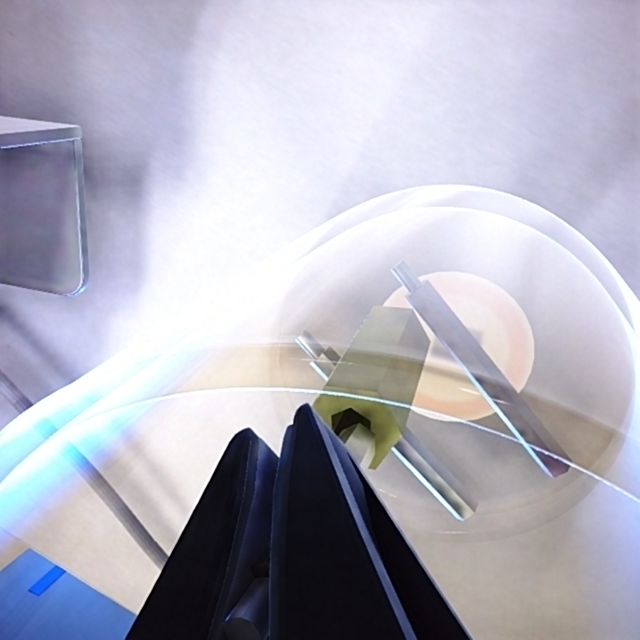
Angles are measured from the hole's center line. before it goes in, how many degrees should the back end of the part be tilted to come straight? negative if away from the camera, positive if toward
-15.1°

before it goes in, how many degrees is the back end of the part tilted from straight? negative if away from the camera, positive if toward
+15.1°

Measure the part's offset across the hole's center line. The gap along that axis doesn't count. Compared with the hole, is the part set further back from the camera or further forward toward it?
Further back

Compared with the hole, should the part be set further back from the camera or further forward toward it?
Further forward

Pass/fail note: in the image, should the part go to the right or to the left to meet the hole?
To the left

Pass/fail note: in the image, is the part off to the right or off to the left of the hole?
Off to the right
